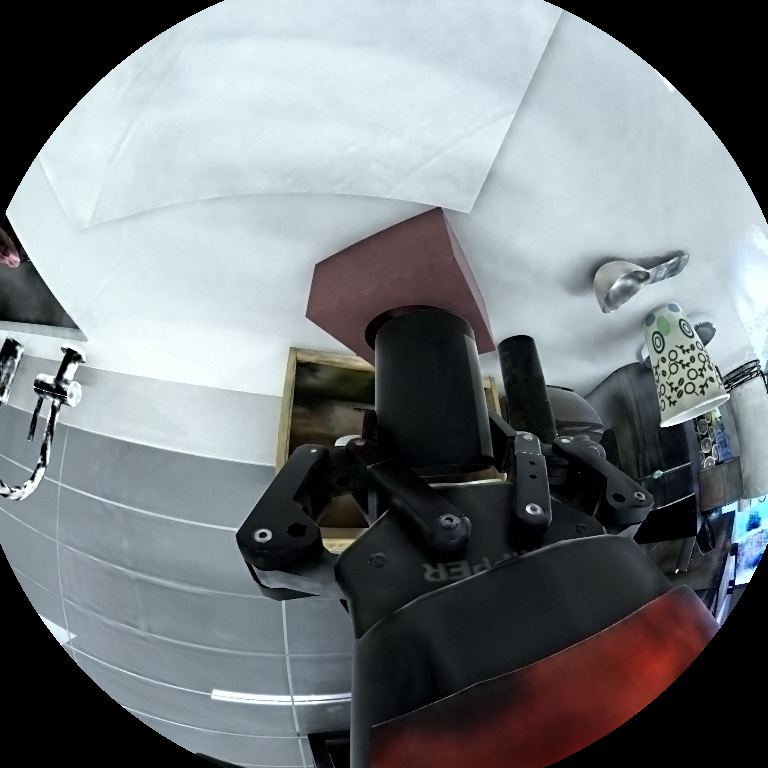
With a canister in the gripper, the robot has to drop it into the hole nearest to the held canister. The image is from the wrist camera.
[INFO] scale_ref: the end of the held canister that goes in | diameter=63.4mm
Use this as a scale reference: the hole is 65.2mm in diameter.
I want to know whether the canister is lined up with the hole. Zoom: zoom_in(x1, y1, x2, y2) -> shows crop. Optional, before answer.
zoom_in(270, 190, 600, 520)
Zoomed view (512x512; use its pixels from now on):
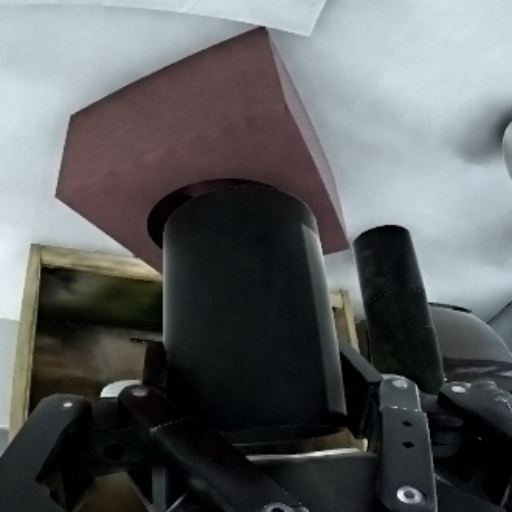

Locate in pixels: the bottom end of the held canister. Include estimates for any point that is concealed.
(239, 229)

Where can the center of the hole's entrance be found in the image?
(223, 227)

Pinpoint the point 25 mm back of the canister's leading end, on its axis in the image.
(244, 284)

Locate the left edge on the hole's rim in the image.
(148, 233)

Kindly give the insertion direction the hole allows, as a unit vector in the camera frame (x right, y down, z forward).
[-0.01, -0.92, 0.40]

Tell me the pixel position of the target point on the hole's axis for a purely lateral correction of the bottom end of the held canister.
(224, 235)

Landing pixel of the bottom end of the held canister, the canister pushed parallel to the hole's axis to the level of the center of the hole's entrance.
(238, 221)

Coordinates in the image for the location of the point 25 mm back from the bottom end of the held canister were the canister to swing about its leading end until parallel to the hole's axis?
(244, 284)

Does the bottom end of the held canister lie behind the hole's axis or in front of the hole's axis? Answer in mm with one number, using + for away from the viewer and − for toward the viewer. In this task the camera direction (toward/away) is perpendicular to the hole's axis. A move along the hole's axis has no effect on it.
-4
